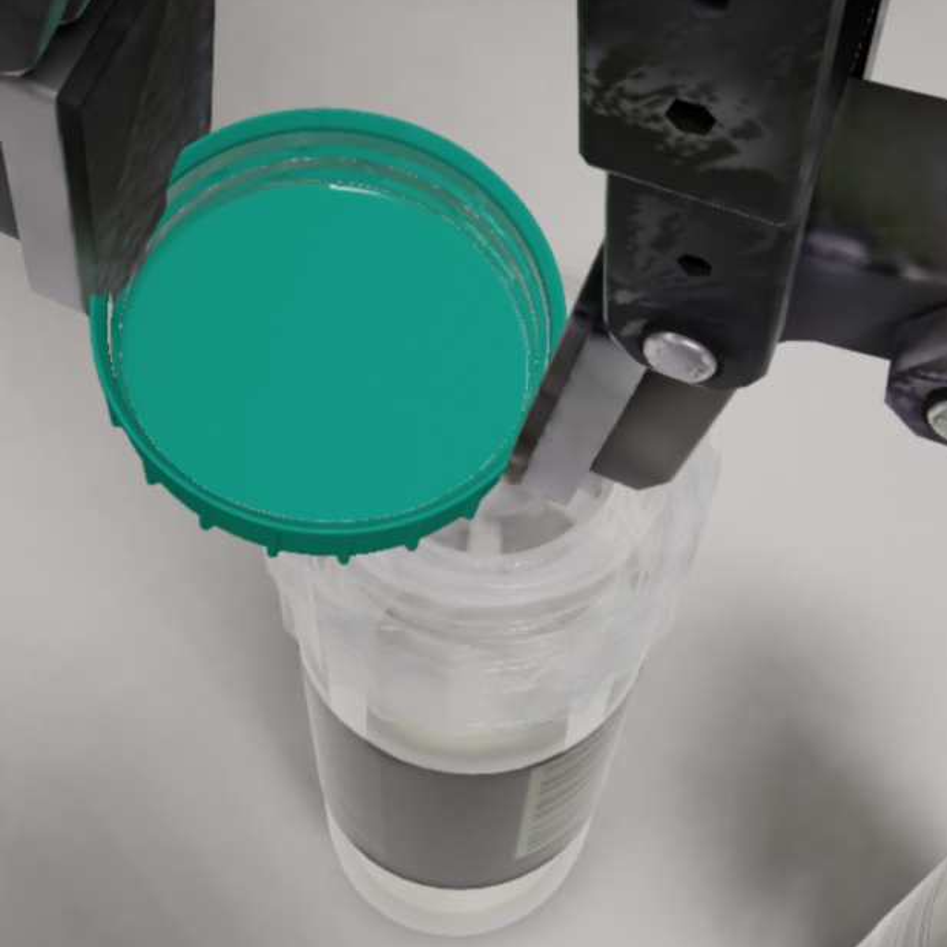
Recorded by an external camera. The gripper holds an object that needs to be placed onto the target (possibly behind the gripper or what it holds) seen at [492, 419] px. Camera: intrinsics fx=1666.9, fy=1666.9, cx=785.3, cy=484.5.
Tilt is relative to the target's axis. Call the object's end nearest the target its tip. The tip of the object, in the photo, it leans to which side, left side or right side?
left
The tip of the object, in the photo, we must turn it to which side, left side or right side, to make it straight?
right
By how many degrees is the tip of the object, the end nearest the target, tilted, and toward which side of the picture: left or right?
6° to the left
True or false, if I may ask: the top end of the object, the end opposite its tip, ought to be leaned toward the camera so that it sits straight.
False
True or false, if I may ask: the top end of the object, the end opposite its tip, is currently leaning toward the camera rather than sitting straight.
True
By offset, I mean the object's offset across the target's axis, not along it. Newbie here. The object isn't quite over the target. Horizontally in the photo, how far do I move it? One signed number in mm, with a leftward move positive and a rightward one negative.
-15.2 mm
